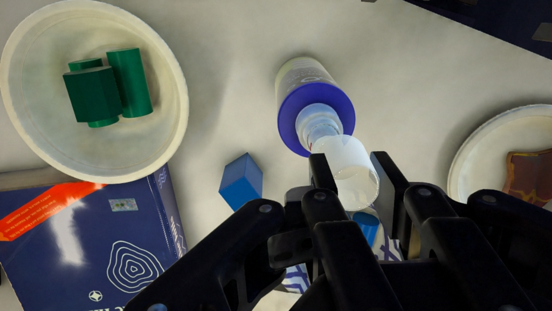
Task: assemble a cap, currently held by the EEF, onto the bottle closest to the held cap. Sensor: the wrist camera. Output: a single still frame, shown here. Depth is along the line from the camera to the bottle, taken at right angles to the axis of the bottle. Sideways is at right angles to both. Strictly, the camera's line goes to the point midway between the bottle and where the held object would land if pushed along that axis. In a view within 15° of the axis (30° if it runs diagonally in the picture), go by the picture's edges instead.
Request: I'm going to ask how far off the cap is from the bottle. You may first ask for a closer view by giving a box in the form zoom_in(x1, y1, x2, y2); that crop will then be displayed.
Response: zoom_in(260, 90, 380, 210)
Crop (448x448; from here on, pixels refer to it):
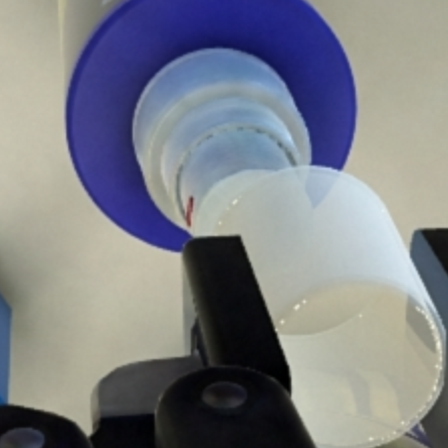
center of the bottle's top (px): (254, 227)
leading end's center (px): (301, 255)
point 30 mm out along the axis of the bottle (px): (288, 318)
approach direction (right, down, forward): [-0.01, -0.37, 0.93]
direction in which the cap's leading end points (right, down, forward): [-0.02, -0.39, 0.92]
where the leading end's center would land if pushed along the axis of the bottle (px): (282, 211)
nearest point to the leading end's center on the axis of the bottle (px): (271, 273)
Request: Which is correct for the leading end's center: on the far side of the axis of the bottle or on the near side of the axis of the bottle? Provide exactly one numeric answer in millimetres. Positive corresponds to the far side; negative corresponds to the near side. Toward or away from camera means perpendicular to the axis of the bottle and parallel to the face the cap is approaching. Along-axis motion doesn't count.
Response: -0.7
